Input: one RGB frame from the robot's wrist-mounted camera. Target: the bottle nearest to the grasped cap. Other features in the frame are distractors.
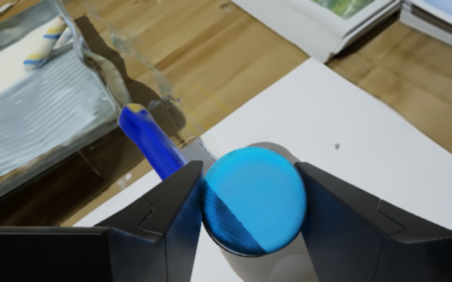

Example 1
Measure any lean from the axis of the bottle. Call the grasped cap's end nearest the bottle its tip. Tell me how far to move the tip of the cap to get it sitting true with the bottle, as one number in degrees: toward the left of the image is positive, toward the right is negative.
-11°

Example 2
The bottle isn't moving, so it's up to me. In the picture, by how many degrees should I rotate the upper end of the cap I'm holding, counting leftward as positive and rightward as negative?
11°

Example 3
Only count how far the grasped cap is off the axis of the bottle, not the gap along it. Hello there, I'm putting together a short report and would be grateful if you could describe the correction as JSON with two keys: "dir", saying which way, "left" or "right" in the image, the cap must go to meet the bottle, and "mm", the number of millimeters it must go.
{"dir": "right", "mm": 8.1}

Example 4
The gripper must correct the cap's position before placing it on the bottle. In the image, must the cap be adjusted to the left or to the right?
To the right

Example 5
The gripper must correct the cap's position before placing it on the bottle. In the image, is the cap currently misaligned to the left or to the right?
To the left

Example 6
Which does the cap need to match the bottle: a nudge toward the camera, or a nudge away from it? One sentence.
It needs a nudge away from the camera.

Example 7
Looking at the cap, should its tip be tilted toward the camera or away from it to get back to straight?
toward
